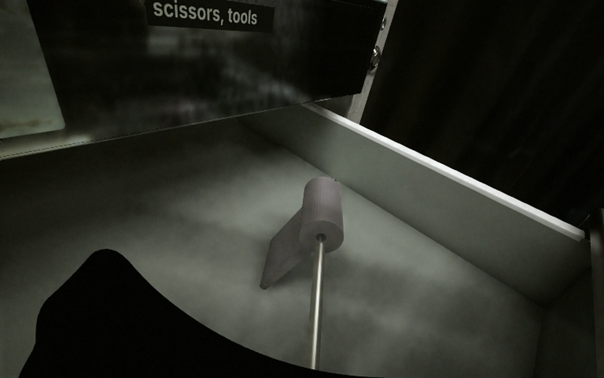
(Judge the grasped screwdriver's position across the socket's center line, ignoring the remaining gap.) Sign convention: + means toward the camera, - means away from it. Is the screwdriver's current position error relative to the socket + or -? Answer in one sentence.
The error is +.
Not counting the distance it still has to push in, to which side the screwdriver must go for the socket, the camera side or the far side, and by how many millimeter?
To the far side, 2.0 mm.
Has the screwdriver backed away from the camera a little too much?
No
